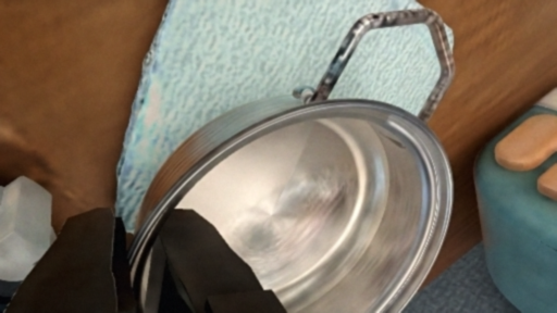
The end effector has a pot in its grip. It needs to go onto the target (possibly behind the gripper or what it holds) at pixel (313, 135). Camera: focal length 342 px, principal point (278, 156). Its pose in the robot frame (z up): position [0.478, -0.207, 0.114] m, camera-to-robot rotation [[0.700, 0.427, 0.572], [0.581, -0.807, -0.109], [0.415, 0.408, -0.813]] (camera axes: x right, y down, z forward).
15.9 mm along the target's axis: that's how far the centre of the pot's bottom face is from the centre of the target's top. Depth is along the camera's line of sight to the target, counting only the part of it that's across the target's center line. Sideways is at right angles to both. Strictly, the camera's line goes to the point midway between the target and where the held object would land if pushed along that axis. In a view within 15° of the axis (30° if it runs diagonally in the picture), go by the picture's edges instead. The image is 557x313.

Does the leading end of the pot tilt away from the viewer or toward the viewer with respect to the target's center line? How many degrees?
0°
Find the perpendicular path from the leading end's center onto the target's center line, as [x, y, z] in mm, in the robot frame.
[7.3, 31.2, 0.0]
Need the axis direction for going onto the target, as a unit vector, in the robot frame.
[0.00, 0.00, -1.00]
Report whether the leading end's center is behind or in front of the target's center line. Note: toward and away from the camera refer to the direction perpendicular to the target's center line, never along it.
in front
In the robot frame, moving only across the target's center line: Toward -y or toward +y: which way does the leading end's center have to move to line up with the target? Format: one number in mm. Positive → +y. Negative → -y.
31.2
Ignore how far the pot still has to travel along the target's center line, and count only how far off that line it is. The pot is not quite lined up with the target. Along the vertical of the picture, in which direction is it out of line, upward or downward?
Downward
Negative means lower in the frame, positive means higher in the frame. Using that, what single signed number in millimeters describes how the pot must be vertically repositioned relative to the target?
+32.1 mm
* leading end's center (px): (270, 214)
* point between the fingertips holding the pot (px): (135, 255)
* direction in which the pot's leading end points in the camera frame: [-0.41, -0.42, 0.81]
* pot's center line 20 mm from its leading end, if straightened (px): (296, 249)
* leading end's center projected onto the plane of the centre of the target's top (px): (254, 192)
